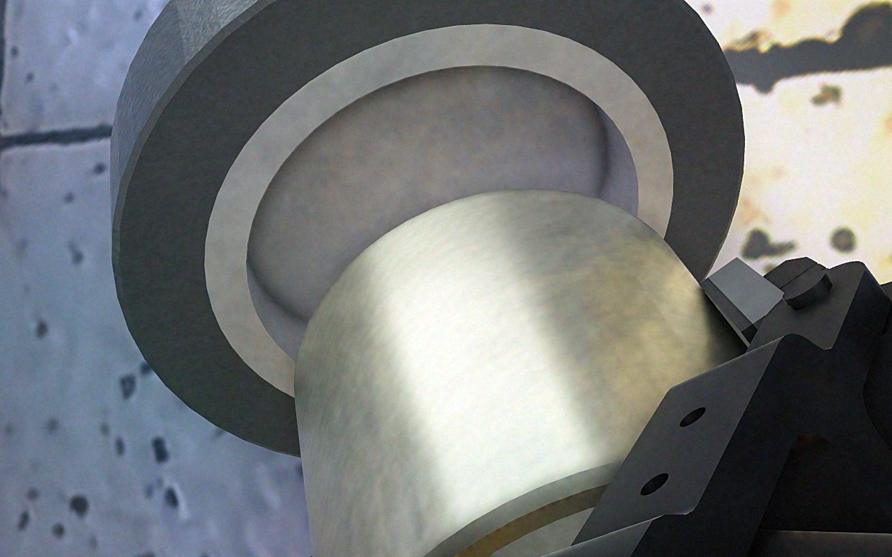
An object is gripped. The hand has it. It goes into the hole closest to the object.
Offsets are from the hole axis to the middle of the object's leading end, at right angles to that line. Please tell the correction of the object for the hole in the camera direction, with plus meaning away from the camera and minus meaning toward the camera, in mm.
-13 mm
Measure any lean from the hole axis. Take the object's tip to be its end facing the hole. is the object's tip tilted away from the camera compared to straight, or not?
yes
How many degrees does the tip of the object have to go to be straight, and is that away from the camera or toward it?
8°, toward the camera
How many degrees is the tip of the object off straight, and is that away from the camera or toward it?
8°, away from the camera
